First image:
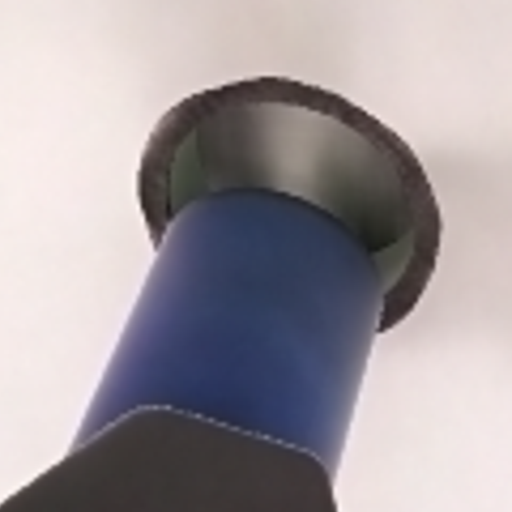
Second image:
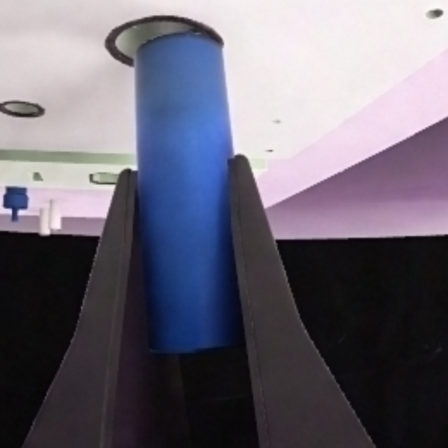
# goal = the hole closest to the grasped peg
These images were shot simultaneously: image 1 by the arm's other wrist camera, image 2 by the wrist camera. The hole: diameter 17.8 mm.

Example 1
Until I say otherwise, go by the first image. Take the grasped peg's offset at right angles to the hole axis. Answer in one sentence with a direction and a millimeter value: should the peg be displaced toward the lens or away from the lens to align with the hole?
It should be displaced 3.2 mm toward the lens.
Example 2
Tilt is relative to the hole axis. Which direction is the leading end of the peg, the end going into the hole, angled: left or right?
left
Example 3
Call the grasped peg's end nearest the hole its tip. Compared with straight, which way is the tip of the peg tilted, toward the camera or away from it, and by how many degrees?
Toward the camera, 4.6°
